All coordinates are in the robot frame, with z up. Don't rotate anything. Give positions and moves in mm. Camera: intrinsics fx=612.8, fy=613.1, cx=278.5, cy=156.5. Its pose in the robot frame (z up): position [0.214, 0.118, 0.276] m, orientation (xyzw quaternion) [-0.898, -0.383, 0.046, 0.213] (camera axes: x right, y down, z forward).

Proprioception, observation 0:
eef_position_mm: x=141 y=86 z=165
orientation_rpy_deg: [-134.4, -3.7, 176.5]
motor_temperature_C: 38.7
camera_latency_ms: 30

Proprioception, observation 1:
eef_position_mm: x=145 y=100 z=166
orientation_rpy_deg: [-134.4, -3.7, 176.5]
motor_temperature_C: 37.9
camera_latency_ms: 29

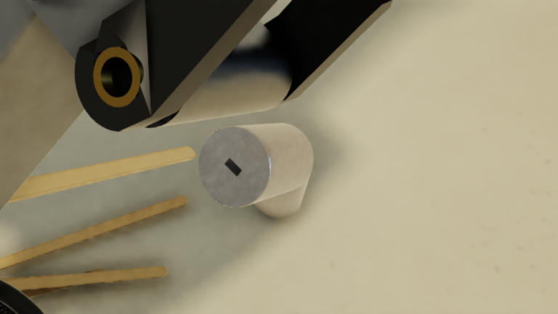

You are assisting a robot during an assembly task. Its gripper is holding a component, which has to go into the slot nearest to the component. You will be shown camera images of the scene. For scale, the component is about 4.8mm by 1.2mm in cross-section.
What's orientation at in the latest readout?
[-134.4, -3.7, 176.5]
